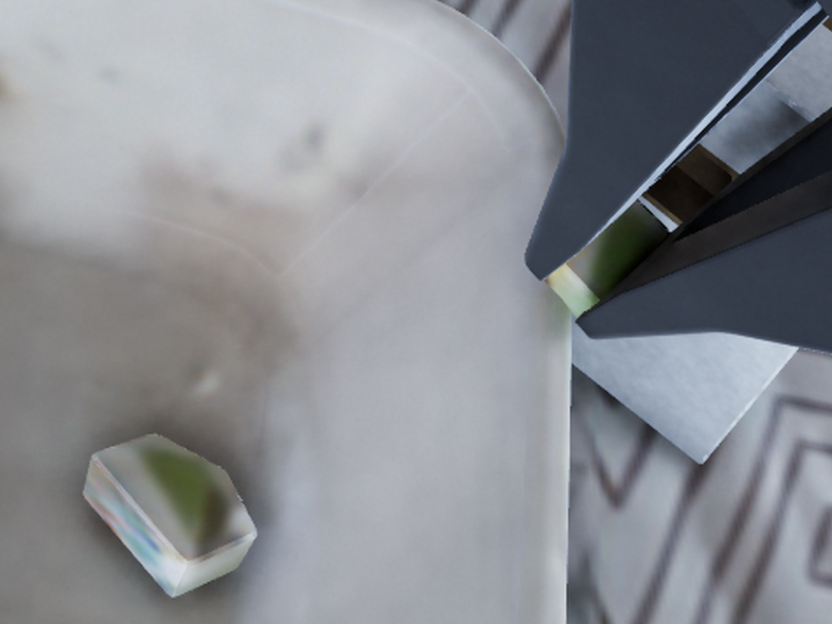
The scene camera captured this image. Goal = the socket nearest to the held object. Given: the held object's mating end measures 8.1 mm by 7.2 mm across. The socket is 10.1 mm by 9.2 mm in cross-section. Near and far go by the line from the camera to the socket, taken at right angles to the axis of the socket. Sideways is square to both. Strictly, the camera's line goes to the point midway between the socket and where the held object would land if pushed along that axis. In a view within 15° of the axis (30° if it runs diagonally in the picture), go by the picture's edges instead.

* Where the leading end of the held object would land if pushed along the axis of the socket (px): (697, 169)
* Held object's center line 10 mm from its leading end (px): (586, 279)
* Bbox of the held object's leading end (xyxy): [614, 190, 674, 256]
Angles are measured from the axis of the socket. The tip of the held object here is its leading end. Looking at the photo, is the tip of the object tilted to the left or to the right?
To the right.
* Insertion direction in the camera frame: [0.52, -0.61, 0.61]
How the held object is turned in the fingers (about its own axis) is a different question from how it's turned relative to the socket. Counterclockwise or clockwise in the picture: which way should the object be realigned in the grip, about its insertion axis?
clockwise
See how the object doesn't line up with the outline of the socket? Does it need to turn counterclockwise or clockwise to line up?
counterclockwise
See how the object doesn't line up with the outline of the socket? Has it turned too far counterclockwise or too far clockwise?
clockwise
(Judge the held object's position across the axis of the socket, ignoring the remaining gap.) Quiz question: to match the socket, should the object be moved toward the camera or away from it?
Away from it
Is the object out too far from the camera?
No
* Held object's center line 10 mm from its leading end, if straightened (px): (601, 267)
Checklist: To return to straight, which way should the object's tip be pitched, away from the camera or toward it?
The tip should be pitched 22° away from the camera.
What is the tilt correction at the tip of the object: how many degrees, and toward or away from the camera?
22° away from the camera
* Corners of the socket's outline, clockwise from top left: (673, 130), (733, 177), (696, 233), (638, 187)
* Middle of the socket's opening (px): (685, 182)
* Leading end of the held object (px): (644, 224)
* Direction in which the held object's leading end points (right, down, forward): [0.68, -0.69, 0.27]
